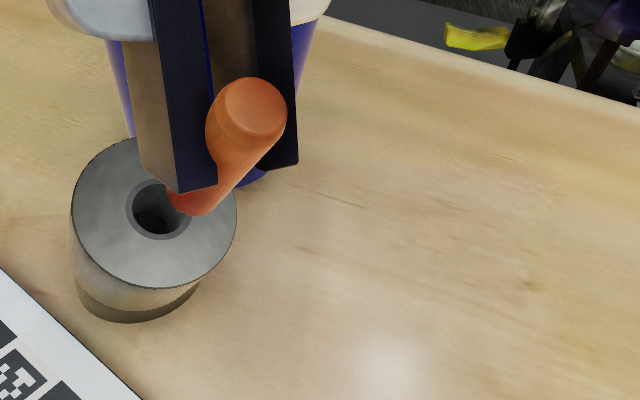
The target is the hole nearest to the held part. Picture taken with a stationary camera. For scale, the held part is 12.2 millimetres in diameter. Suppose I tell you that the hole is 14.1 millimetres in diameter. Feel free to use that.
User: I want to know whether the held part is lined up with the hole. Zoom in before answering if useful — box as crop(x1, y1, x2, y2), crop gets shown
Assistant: crop(100, 70, 330, 300)
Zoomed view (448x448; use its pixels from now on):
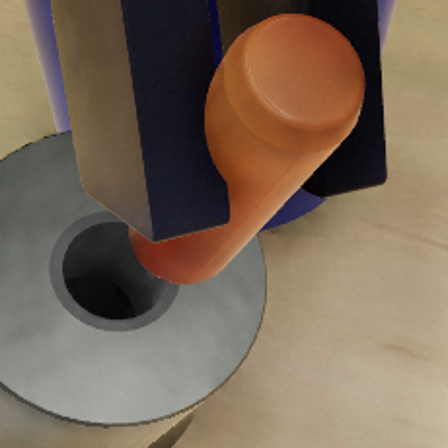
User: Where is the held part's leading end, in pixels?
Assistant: [181, 235]
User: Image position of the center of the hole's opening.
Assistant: [116, 270]
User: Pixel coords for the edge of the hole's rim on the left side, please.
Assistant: [62, 262]
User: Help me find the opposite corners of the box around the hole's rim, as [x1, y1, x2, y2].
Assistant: [62, 222, 168, 319]
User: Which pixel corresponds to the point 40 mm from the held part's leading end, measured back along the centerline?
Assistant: [296, 81]
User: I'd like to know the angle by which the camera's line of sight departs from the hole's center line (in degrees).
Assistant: 21°
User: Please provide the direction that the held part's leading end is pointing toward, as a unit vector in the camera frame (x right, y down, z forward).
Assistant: [-0.44, 0.31, 0.84]
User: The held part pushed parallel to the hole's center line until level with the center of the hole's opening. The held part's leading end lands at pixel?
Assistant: [137, 299]
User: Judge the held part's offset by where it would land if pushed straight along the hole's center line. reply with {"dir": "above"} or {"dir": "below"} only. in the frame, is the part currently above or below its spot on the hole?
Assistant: {"dir": "below"}
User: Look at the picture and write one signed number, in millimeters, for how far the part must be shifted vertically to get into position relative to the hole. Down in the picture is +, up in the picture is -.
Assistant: -4 mm
